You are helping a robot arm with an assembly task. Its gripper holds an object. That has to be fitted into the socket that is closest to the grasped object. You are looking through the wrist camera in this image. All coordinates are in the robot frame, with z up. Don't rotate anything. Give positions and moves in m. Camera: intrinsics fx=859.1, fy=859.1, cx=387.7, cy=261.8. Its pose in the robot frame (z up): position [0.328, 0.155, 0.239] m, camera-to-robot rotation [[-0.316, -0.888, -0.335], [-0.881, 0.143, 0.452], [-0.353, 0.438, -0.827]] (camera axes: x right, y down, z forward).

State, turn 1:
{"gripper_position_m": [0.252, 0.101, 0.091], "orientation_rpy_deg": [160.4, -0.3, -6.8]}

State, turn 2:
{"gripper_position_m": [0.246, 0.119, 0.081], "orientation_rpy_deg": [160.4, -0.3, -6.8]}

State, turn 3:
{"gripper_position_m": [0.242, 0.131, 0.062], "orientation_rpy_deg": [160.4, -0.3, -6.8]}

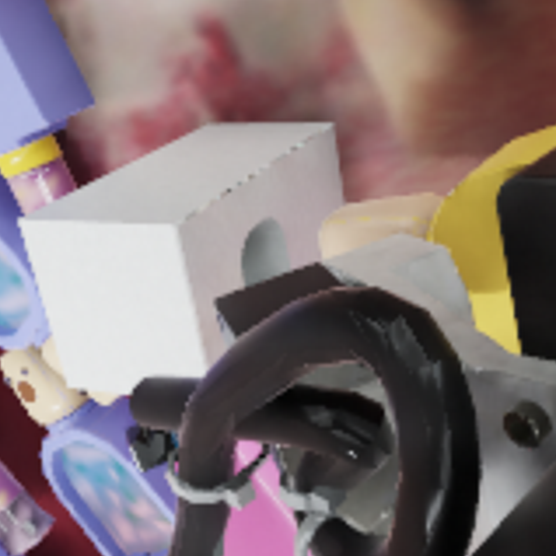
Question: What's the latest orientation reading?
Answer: [160.4, -0.3, -6.8]

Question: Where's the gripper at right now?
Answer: [0.242, 0.131, 0.062]

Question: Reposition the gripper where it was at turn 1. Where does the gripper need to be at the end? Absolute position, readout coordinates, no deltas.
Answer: [0.252, 0.101, 0.091]
